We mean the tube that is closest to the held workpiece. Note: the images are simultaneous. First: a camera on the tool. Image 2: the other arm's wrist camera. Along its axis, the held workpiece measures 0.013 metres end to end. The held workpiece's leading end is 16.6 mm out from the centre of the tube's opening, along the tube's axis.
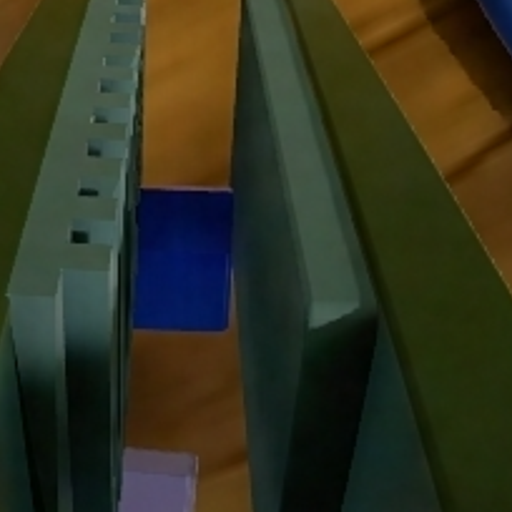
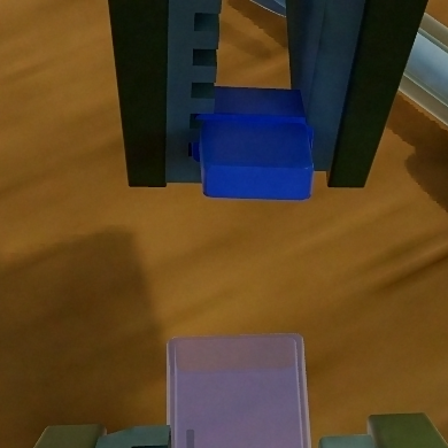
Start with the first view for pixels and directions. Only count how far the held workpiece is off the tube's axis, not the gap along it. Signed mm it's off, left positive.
-2.3 mm

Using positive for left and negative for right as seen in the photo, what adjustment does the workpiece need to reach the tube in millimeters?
+2.3 mm
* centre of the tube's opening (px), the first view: [143, 461]
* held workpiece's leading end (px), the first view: [176, 326]
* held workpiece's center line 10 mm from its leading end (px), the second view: [251, 125]
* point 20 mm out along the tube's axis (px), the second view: [229, 180]

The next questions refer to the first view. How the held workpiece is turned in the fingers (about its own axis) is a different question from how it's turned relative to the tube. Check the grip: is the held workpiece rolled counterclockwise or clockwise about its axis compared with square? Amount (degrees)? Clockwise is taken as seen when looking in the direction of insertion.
counterclockwise, 1 deg

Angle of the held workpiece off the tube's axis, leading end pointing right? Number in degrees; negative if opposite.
1

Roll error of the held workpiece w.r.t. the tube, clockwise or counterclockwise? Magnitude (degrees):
counterclockwise, 6 deg
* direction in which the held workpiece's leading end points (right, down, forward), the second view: [0.08, 0.71, -0.70]

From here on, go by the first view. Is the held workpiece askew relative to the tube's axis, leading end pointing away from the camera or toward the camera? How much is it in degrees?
toward, 11 deg

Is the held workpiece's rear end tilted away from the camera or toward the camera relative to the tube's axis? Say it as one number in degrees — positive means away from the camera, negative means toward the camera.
11
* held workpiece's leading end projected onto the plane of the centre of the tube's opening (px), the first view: [166, 477]
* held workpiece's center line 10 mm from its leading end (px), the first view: [180, 218]
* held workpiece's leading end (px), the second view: [258, 183]

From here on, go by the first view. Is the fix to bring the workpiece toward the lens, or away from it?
Away from the lens, 2.8 mm.
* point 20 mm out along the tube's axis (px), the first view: [153, 279]
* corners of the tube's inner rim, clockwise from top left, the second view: [173, 340], [295, 336], [295, 367], [177, 372]
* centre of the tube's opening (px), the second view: [235, 354]
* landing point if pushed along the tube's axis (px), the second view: [266, 330]
